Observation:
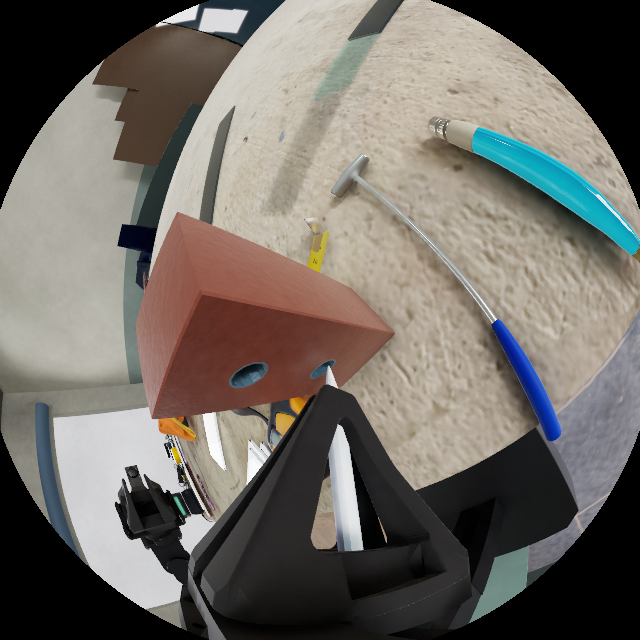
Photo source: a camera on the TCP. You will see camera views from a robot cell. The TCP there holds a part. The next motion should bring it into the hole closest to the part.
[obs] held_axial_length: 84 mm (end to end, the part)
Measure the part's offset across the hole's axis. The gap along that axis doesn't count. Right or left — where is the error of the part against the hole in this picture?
Right
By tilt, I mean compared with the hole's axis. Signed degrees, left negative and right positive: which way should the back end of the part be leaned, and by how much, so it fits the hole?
+23°
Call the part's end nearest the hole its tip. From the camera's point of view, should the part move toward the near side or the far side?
Toward the far side.
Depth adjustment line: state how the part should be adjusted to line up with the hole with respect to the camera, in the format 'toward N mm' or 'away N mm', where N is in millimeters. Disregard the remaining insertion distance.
away 2 mm
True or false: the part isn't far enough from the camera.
True
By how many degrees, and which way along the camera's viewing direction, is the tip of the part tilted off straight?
24° away from the camera
